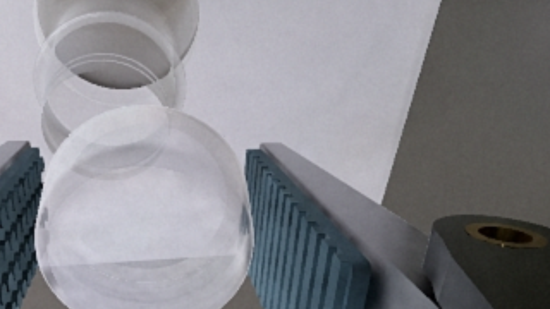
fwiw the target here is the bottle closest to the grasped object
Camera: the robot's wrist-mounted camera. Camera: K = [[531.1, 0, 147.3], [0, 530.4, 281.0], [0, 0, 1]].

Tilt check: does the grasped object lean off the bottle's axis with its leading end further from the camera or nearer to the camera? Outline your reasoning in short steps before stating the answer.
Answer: If it were straight, the grasped object would be seen about 42° from end-on
It's seen about 28° from end-on
Its back end leans 42 - 28 = 14° nearer to the camera, so its leading end points further from the camera
Answer: further
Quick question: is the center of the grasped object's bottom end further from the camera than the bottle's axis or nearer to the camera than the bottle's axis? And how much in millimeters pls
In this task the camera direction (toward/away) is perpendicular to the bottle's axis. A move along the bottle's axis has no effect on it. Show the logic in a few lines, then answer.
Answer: Leading end at [145, 203], bottle at [106, 123]
Gap along the axis ≈ 33.4 mm
Pushed straight on, it lands at [147, 113]
Its miss has a component of 13.6 px nearer to the camera
Scale that way ≈ 3.45 px/mm
Offset = 13.6 / 3.45 = 3.9 mm
Answer: nearer, 3.9 mm
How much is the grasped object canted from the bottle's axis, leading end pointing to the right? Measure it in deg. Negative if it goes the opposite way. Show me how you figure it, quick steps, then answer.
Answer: Leading end at [145, 203]
20 mm back along its center line: [143, 255]
If it were straight, that would be at [143, 274]
The difference has a component of 2.0 px to the left
At about 5.44 px/mm, that's 2.0 / 5.44 = 0.4 mm
Its back end leans asin(0.4 / 20) = 1° that way, so its leading end points to the right
Answer: +1
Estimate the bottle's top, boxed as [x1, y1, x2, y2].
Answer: [40, 62, 170, 174]
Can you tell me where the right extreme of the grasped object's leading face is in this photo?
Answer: [244, 211]
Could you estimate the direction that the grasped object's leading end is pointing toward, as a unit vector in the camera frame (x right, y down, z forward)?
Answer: [0.01, -0.59, 0.80]
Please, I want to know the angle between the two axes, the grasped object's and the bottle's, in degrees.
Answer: 14°
